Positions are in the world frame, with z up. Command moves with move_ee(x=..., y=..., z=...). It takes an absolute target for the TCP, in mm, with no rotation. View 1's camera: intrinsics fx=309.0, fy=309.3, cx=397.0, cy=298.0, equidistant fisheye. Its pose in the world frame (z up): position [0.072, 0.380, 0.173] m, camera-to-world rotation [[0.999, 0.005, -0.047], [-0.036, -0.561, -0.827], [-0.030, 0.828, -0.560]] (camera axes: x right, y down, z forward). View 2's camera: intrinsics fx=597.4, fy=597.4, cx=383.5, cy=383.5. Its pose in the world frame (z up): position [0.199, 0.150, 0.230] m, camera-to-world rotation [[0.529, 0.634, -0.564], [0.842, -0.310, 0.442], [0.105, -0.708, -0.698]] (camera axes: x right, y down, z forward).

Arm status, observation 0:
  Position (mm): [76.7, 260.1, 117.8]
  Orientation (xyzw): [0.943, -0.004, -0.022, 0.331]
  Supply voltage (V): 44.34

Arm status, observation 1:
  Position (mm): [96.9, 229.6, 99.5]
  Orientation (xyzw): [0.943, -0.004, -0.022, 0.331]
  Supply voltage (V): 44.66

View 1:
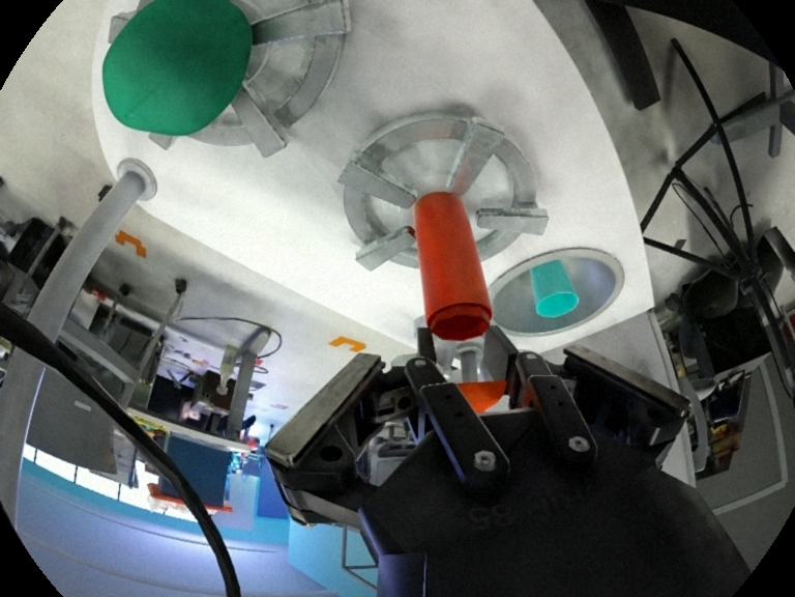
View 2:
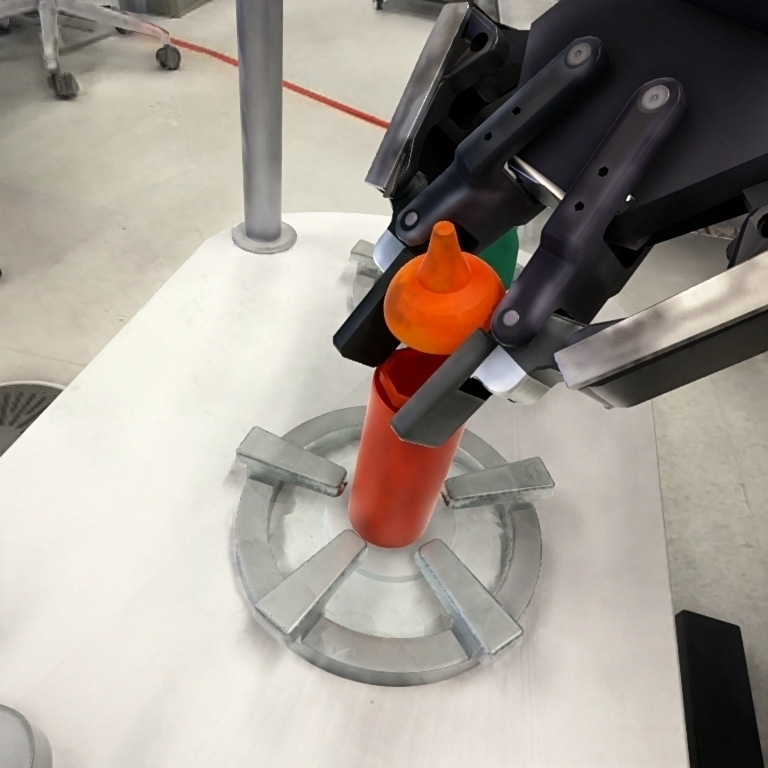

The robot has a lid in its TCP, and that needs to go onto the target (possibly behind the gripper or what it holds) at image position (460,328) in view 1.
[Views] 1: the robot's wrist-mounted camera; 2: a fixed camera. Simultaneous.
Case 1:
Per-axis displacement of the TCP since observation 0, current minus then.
[20.2, -30.5, -18.3]
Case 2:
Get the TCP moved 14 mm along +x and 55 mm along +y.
move_ee(x=110.9, y=284.6, z=99.5)
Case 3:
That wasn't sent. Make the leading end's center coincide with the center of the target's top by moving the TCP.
move_ee(x=95.1, y=229.9, z=71.1)
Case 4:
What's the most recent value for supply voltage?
44.66 V
